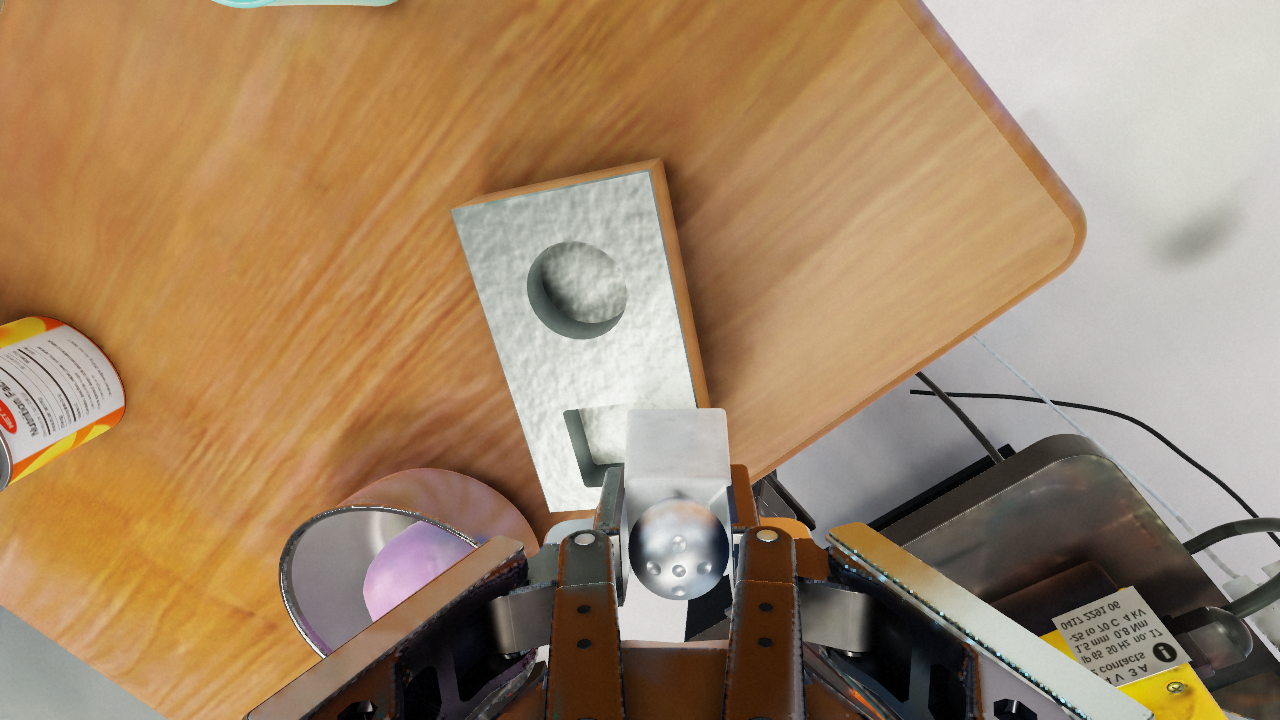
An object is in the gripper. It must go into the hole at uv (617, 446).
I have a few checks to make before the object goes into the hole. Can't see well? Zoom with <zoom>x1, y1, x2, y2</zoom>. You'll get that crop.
<zoom>420, 320, 810, 710</zoom>
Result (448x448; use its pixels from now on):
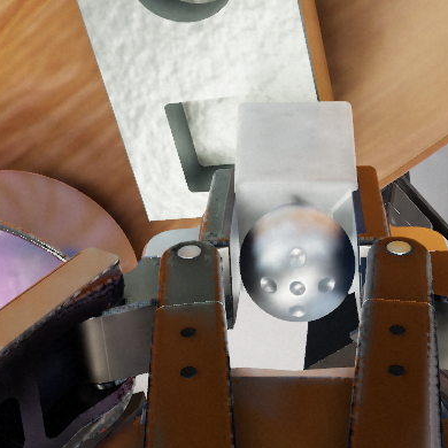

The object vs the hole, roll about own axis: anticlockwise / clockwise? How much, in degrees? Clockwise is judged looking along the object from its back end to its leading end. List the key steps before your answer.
Across its leading end, its midline runs from (239, 155) to (351, 154)
Matched to the hole, that would run from (240, 164) to (350, 145)
So it's rolled about 10° clockwise
Answer: Clockwise, 10°

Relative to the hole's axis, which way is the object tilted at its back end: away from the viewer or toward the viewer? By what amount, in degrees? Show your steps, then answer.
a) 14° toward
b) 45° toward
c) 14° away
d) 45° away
Leading end at (294, 155)
50 mm back along its center line: (296, 226)
If it were straight, that would be at (272, 264)
The difference has a component of 38.4 px toward the viewer
At about 3.14 px/mm, that's 38.4 / 3.14 = 12.2 mm
Its back end leans asin(12.2 / 50) = 14° that way, so its leading end points away from the viewer
Answer: a

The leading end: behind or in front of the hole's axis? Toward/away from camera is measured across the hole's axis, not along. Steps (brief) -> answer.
Leading end at (294, 155), hole at (226, 144)
Gap along the axis ≈ 11.1 mm
Pushed straight in, it lands at (298, 136)
Its miss has a component of 28.3 px toward the viewer
Scale that way ≈ 2.53 px/mm
Offset = 28.3 / 2.53 = 11.2 mm
Answer: In front

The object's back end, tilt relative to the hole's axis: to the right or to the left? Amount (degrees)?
Right, 3°

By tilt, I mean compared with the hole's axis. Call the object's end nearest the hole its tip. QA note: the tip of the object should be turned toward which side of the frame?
Right

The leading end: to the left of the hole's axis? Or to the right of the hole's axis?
Right

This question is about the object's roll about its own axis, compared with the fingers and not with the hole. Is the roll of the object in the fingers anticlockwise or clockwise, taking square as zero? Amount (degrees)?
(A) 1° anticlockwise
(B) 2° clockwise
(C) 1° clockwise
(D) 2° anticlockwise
B
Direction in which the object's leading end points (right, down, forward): [0.05, -0.21, 0.98]
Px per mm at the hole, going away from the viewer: 2.5
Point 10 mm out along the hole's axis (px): (220, 161)
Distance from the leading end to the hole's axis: 24.9 mm
